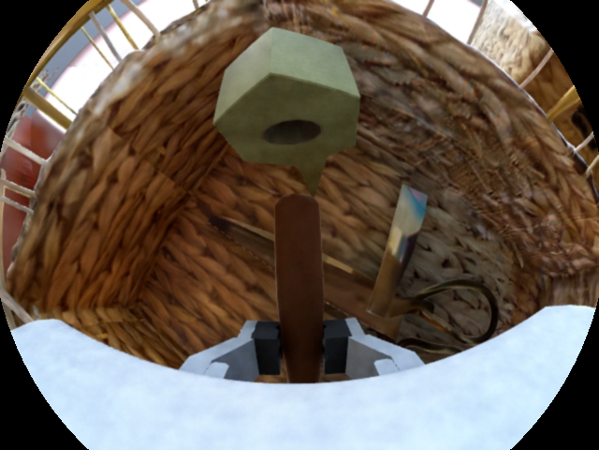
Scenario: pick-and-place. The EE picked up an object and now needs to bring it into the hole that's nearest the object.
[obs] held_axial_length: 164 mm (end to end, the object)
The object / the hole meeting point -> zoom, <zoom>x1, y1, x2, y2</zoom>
<zoom>150, 40, 450, 340</zoom>
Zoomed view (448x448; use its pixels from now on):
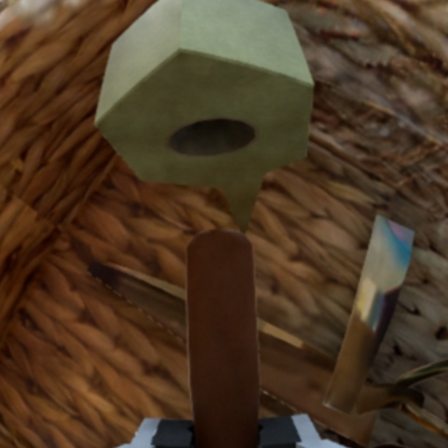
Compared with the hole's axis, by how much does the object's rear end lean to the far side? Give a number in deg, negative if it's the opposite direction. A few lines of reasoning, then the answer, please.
If it were straight, the object would be seen about 69° from end-on
It's seen about 84° from end-on
Its rear end leans 84 - 69 = 15° to the far side, so its leading end points to the near side
=> 15
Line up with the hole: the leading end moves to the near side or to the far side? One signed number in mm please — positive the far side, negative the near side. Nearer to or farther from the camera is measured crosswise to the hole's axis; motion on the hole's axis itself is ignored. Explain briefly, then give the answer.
Leading end at (218, 231), hole at (211, 138)
Gap along the axis ≈ 24.7 mm
Pushed straight in, it lands at (212, 148)
Its miss has a component of 9.4 px to the far side
Scale that way ≈ 2.18 px/mm
Offset = 9.4 / 2.18 = 4.3 mm
=> -4.3
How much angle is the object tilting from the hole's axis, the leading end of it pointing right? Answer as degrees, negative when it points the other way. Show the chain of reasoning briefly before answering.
Leading end at (218, 231)
50 mm back along its center line: (225, 422)
If it were straight, that would be at (232, 442)
The difference has a component of 5.9 px left
At about 4.04 px/mm, that's 5.9 / 4.04 = 1.5 mm
Its rear end leans asin(1.5 / 50) = 2° that way, so its leading end points right
=> 2
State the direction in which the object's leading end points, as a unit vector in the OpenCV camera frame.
[-0.03, -1.00, -0.04]
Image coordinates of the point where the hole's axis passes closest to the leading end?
(216, 224)
